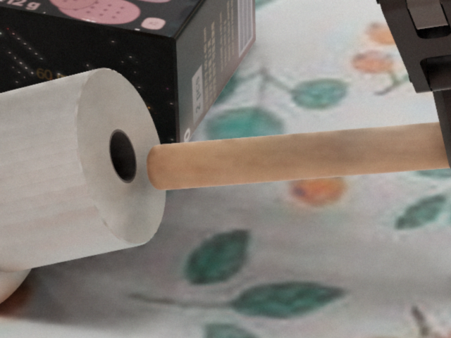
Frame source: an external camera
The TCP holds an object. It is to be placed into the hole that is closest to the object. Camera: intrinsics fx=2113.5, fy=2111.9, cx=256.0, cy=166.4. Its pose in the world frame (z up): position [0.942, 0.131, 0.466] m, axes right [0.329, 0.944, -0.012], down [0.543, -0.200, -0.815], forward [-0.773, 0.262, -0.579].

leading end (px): (147, 168)
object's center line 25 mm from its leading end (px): (219, 162)
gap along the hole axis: 3.4 mm
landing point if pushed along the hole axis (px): (138, 170)
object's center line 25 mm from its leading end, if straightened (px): (213, 153)
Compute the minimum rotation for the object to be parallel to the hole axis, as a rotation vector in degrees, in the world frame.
[12, -5, -6]
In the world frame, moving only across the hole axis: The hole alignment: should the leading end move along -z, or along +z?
+z
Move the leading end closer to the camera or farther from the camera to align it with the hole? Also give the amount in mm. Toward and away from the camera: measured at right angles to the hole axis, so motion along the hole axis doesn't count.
8.9 mm closer
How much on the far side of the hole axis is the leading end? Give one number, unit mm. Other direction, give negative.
8.9
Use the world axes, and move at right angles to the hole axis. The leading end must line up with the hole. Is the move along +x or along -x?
+x
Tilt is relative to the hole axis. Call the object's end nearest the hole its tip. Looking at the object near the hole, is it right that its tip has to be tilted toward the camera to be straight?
No
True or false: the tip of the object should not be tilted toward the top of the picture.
True
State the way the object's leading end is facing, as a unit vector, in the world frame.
[-0.43, -0.89, -0.16]
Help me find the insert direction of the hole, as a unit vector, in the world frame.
[-0.50, -0.78, -0.38]
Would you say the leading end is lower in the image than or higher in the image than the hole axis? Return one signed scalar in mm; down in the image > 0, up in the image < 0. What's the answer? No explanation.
5.8
